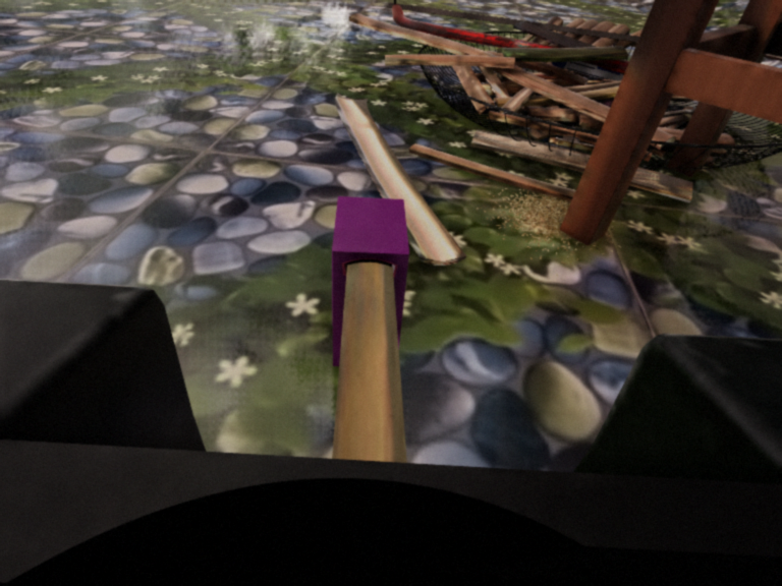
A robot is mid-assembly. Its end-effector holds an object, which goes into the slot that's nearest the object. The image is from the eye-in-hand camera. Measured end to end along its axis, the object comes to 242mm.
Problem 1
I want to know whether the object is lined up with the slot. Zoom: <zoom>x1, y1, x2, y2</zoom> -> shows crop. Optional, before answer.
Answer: <zoom>270, 160, 460, 350</zoom>
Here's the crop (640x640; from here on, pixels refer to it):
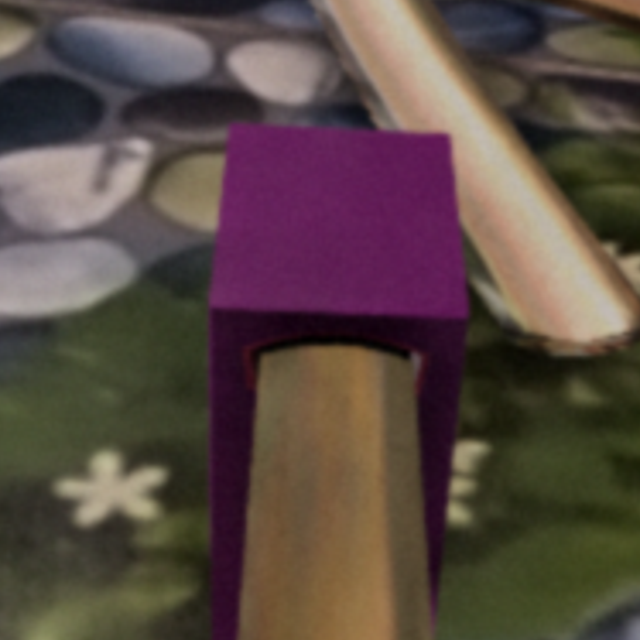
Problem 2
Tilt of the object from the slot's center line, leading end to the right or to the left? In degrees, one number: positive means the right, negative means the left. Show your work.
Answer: Leading end at [336, 365]
50 mm back along its center line: [335, 581]
If it were straight, that would be at [335, 609]
The difference has a component of 0.3 px to the right
At about 8.37 px/mm, that's 0.3 / 8.37 = 0.0 mm
Its tail end leans asin(0.0 / 50) = 0° that way
Final answer: 0
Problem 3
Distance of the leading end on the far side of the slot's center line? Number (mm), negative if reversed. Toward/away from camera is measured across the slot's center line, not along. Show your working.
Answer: Leading end at [336, 365], slot at [335, 362]
Gap along the axis ≈ 4.6 mm
Pushed straight in, it lands at [336, 346]
Its miss has a component of 15.4 px nearer to the camera
Scale that way ≈ 5.55 px/mm
Offset = 15.4 / 5.55 = 2.8 mm
Final answer: -2.8
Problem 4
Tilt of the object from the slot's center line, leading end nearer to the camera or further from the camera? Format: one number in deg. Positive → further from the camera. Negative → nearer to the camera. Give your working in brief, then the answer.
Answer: Leading end at [336, 365]
50 mm back along its center line: [335, 581]
If it were straight, that would be at [335, 609]
The difference has a component of 26.4 px nearer to the camera
At about 6.04 px/mm, that's 26.4 / 6.04 = 4.4 mm
Its tail end leans asin(4.4 / 50) = 5° that way, so its leading end points further from the camera
Final answer: 5
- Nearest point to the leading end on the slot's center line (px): [335, 380]
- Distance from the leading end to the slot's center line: 2.8 mm
